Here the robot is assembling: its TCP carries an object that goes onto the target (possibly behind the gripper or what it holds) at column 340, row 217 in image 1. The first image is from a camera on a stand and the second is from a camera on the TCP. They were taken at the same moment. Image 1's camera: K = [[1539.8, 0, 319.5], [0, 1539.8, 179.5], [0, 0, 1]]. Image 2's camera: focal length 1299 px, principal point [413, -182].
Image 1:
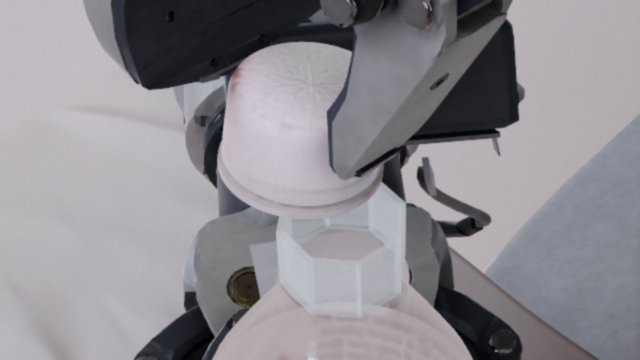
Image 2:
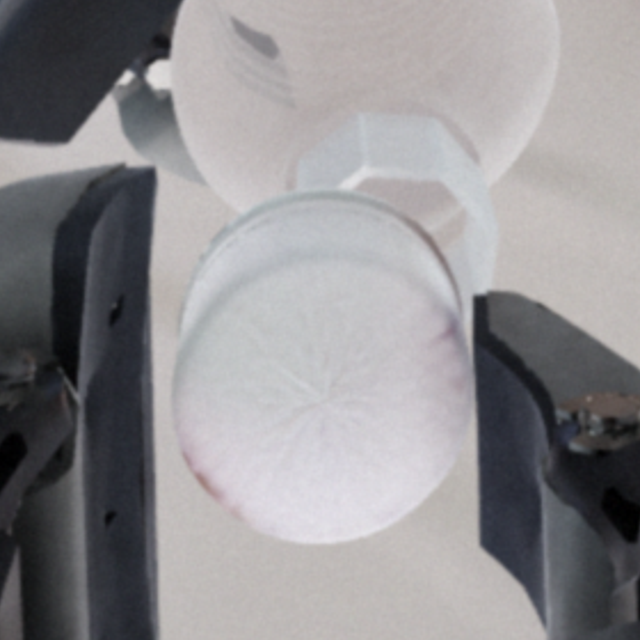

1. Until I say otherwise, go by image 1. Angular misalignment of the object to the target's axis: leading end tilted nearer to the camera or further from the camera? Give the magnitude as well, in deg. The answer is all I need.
Nearer, 6°
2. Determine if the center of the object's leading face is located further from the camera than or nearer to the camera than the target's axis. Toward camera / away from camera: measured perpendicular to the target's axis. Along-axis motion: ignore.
Further
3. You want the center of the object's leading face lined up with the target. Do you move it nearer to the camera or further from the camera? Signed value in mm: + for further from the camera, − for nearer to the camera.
-5.6
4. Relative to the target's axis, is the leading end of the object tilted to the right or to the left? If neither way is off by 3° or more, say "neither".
Left
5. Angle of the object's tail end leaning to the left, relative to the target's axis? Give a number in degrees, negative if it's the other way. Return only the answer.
-6
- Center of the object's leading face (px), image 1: [300, 164]
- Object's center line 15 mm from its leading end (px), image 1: [305, 104]
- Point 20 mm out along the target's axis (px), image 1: [339, 147]
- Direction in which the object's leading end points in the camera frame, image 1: [-0.08, 0.76, 0.64]
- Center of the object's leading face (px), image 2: [321, 326]
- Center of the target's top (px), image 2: [394, 264]
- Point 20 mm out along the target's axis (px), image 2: [407, 357]
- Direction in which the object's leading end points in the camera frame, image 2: [-0.08, -0.04, 1.00]
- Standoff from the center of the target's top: 10.1 mm
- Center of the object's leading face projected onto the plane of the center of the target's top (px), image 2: [320, 281]
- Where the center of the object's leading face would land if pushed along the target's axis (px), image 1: [302, 198]
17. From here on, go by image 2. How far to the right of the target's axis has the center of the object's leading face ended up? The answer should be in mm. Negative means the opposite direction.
-9.5
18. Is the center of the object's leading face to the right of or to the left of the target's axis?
Left
